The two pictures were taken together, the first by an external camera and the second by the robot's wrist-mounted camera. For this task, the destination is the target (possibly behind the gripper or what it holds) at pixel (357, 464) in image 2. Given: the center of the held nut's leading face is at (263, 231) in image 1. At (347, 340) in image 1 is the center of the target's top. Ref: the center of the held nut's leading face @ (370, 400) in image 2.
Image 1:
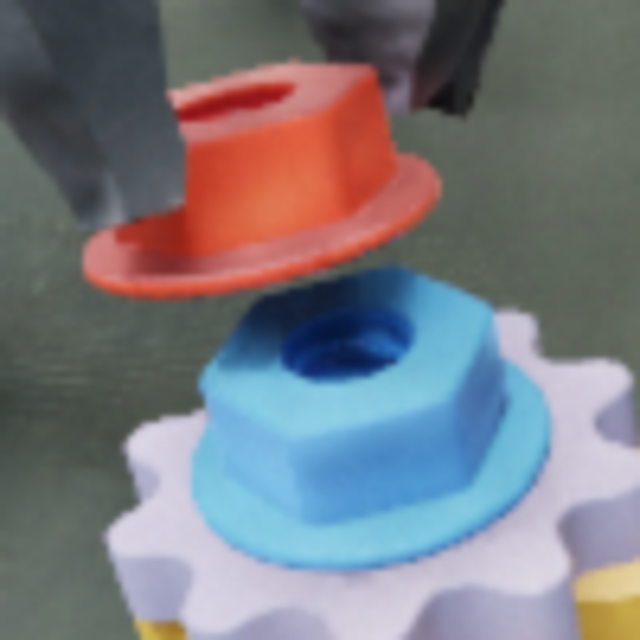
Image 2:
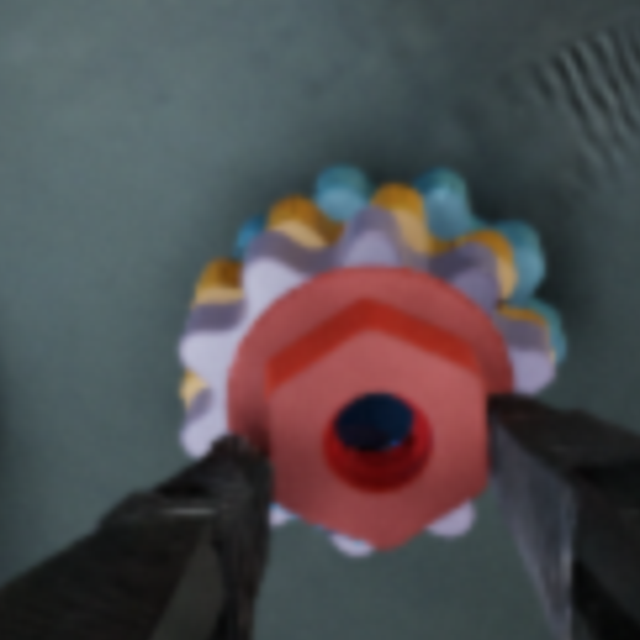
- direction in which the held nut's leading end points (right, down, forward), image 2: [-0.07, -0.38, 0.92]
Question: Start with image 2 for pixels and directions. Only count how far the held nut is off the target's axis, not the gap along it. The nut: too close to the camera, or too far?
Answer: Too close
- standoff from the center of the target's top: 6 mm
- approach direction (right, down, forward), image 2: [0.02, -0.54, 0.84]
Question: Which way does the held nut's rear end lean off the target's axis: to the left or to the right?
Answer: right
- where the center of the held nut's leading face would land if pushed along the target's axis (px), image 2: (371, 375)
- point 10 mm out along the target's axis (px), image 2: (355, 511)
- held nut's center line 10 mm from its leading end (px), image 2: (377, 433)
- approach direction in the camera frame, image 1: [0.16, 0.83, 0.54]
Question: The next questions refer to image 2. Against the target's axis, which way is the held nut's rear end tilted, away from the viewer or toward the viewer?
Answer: toward
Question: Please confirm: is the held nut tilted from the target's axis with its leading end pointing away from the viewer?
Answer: yes
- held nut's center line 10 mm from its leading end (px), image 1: (239, 131)
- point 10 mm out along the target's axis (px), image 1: (327, 245)
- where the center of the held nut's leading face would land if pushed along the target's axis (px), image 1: (275, 282)
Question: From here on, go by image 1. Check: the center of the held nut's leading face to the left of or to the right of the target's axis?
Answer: left
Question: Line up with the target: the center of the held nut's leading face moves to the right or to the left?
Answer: right
